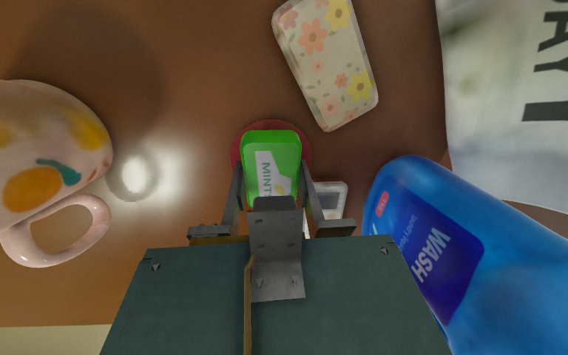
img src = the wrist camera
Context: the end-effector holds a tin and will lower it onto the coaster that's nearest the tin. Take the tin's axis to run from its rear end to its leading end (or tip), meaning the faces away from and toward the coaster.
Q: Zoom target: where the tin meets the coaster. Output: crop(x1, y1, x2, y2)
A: crop(170, 70, 310, 210)
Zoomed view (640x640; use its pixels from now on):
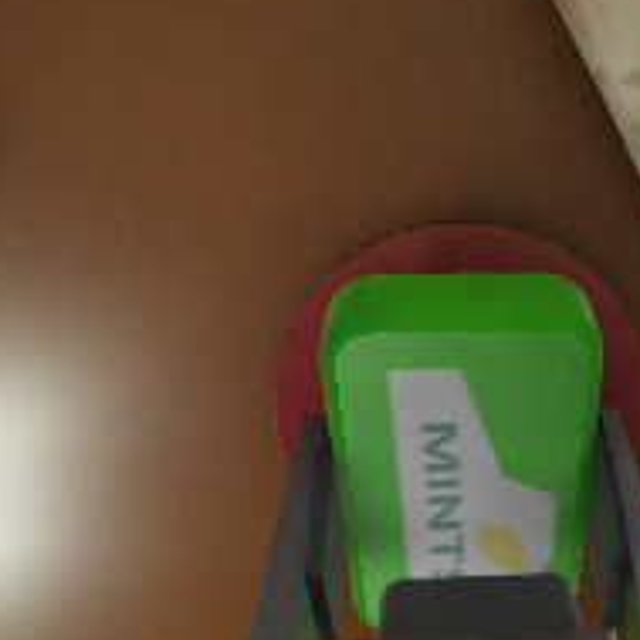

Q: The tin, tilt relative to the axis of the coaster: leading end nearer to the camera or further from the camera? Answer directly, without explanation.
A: nearer

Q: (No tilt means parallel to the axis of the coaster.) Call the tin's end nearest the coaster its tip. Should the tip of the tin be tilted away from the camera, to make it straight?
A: Yes

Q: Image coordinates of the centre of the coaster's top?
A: [465, 416]

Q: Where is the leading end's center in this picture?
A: [462, 444]

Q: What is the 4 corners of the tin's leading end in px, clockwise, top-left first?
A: [325, 271], [589, 269], [562, 570], [364, 578]

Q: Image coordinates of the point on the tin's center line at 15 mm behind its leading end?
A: [465, 486]

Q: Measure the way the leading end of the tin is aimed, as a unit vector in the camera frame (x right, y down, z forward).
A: [-0.09, -0.64, 0.77]

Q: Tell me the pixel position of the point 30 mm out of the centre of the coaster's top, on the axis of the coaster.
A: [470, 467]

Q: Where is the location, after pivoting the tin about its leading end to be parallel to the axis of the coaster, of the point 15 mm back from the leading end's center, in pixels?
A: [464, 472]

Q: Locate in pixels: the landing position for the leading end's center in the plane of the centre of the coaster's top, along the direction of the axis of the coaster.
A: [460, 415]
